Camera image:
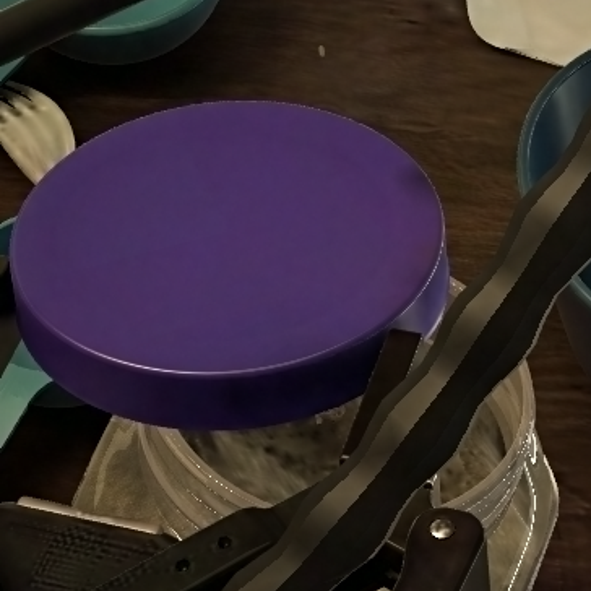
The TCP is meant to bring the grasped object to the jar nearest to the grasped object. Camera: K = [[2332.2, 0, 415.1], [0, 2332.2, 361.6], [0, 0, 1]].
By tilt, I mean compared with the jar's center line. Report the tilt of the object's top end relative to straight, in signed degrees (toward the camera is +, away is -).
-3°
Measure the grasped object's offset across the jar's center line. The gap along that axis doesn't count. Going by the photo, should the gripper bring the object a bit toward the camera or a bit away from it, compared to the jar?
A bit toward the camera, 11.6 mm.
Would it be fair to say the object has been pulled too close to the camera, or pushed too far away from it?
pushed
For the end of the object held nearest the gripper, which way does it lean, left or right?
left
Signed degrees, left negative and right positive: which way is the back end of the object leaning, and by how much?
-11°
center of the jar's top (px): x=344, y=374
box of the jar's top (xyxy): [148, 238, 534, 526]
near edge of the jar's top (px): x=320, y=524
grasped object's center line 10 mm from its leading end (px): x=229, y=244
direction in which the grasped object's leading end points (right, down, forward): [0.03, 0.74, 0.68]
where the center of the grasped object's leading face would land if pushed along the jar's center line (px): x=227, y=315
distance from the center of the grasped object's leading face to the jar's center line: 29.9 mm
